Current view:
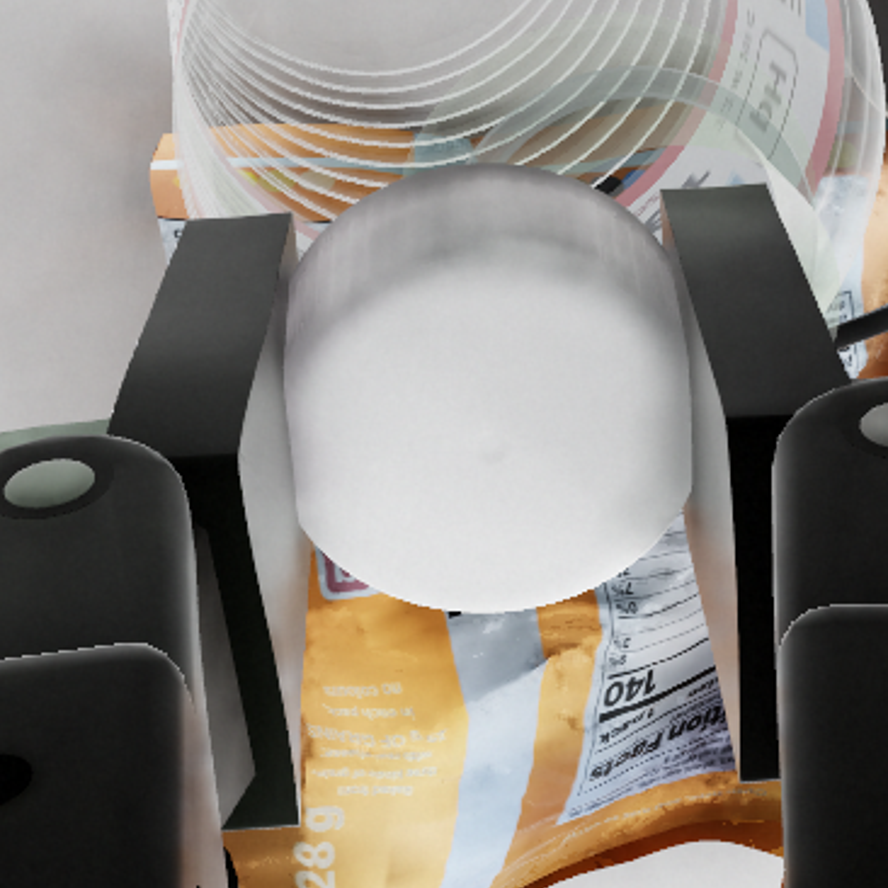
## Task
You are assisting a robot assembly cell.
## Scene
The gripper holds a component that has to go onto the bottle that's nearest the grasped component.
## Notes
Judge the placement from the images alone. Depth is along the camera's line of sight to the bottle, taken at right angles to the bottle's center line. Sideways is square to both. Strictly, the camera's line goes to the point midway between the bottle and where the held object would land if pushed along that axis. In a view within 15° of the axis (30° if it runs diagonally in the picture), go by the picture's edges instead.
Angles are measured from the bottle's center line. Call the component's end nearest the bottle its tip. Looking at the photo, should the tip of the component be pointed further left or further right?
It should be pointed further left.

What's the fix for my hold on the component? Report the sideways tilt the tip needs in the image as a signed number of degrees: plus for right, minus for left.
-10.9°

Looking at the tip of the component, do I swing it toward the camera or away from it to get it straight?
Away

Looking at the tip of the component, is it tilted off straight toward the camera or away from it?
Toward

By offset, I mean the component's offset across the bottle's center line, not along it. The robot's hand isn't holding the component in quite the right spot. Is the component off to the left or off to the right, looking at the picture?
It's off to the left.

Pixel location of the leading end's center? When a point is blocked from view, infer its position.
x=484, y=347

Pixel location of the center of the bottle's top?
x=631, y=258

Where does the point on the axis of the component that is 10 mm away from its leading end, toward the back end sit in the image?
x=490, y=437

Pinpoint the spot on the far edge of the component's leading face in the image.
x=572, y=497

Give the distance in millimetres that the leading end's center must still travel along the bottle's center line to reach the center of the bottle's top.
11.9 mm

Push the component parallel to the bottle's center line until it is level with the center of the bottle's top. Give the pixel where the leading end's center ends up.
x=456, y=281
